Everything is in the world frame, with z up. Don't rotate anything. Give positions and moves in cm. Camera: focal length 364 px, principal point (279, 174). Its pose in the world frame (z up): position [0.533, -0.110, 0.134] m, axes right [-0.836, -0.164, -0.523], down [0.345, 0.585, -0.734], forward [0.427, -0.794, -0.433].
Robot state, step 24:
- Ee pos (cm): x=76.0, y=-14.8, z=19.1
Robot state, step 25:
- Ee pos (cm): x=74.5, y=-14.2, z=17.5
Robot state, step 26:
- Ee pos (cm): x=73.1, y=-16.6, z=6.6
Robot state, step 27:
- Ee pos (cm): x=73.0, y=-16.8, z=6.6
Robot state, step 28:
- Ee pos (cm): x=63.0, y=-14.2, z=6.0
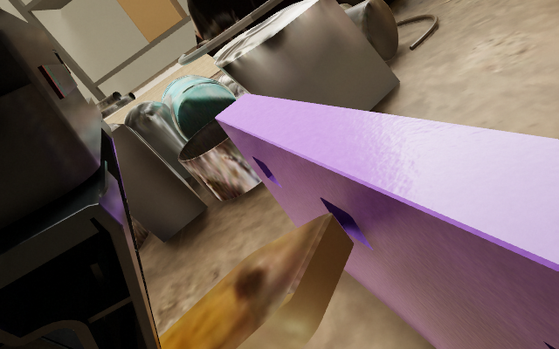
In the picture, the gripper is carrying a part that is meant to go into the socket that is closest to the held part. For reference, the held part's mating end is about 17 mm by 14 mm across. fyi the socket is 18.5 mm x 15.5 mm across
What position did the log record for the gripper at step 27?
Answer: x=73.0, y=-16.8, z=6.6
